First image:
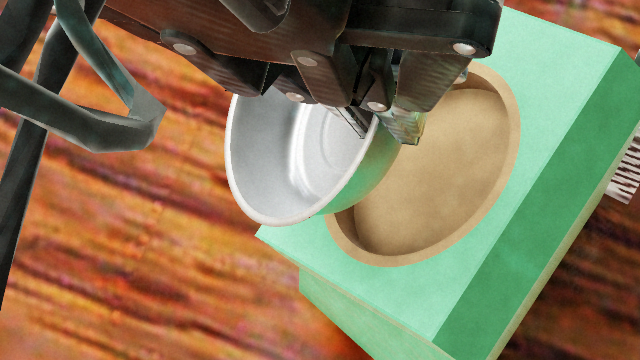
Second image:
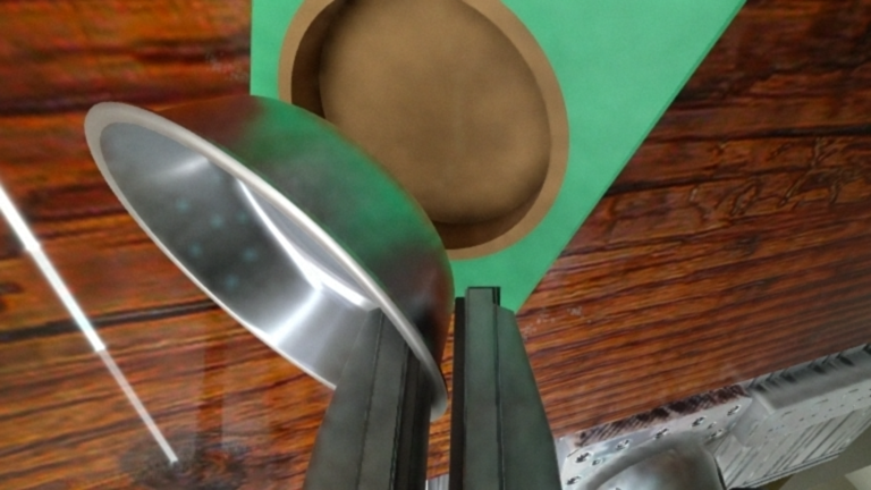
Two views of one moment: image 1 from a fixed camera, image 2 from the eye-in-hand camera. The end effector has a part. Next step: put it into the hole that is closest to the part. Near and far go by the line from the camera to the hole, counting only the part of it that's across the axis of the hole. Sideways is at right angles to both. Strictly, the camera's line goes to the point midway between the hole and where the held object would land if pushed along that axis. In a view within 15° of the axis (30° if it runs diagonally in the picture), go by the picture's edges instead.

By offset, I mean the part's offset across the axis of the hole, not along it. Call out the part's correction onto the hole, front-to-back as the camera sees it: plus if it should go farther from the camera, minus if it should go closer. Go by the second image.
-4.3 mm
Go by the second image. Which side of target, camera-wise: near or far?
Far.
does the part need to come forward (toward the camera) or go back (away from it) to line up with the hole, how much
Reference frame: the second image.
forward, 4.3 mm
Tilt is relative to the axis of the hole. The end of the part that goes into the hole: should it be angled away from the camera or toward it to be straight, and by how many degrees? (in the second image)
Away from the camera, 15°
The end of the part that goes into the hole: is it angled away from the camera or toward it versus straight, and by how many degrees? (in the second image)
Toward the camera, 15°
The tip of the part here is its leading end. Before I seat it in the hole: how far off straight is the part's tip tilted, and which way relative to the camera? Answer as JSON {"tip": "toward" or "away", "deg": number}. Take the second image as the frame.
{"tip": "toward", "deg": 15}
